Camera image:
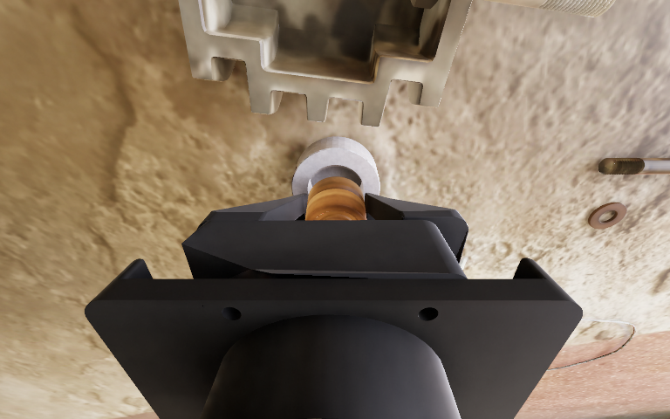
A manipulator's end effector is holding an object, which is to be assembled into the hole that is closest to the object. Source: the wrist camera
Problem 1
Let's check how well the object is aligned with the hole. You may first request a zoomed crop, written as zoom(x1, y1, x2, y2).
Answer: zoom(270, 130, 390, 250)
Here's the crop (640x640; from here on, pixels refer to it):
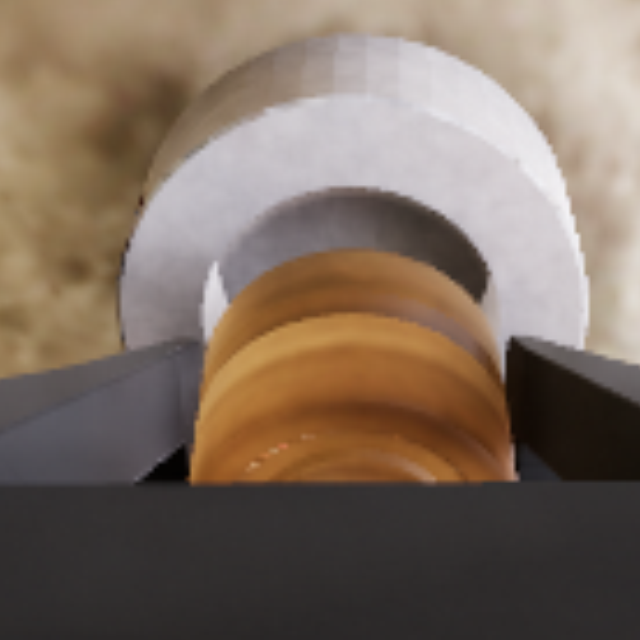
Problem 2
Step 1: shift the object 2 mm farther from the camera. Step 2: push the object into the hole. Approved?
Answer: No. That move goes the wrong way. Tilt the object's back end 7 degrees closer to the camera, pivoting on its leading end. Move the object 2 mm closer to the camera. Then push it straight in.
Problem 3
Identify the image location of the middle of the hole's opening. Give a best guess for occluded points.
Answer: (351, 324)
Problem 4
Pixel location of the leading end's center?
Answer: (352, 365)
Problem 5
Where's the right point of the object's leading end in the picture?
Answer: (497, 369)
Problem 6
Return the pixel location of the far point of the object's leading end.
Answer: (348, 472)
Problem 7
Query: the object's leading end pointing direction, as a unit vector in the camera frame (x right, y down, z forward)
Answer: [0.00, -0.66, 0.76]
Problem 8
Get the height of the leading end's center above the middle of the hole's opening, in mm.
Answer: 6
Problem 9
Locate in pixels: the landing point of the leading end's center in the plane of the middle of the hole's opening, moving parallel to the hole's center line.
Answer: (353, 339)
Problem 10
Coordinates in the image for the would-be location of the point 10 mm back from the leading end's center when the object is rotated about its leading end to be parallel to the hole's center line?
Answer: (351, 415)
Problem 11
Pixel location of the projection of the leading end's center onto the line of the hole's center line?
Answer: (350, 350)
